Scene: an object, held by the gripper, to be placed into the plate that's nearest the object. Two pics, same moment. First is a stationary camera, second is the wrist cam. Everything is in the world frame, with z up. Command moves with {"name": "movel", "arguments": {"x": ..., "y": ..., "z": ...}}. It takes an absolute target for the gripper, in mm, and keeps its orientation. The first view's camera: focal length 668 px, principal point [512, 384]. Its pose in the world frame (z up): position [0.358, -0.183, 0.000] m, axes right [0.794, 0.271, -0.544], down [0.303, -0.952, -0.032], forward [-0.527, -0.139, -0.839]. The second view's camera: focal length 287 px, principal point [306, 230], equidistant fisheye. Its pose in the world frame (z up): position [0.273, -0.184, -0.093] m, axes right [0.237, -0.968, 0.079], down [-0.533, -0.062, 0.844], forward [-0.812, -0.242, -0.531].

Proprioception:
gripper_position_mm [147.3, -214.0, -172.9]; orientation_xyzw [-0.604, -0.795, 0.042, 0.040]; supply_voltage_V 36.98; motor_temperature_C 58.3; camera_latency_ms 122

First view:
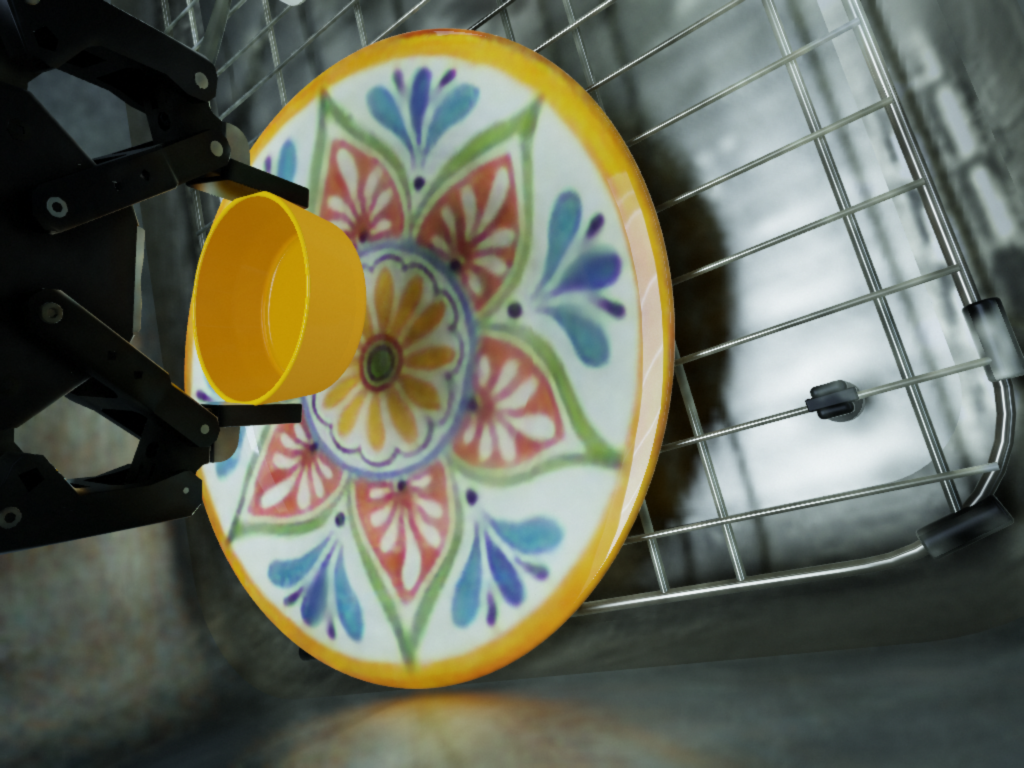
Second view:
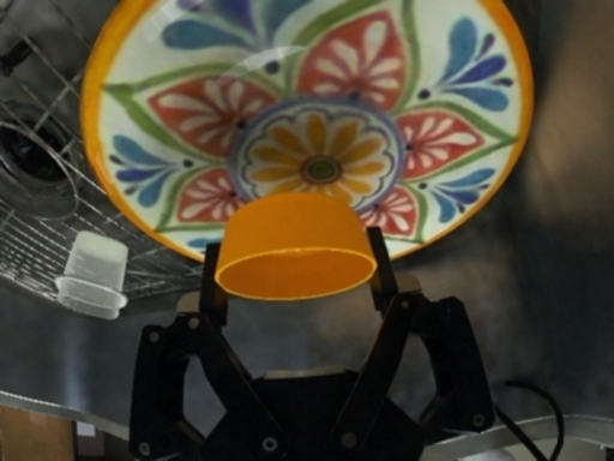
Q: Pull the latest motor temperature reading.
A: 58.3 C

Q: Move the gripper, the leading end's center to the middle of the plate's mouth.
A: {"name": "movel", "arguments": {"x": 145.5, "y": -227.8, "z": -202.0}}
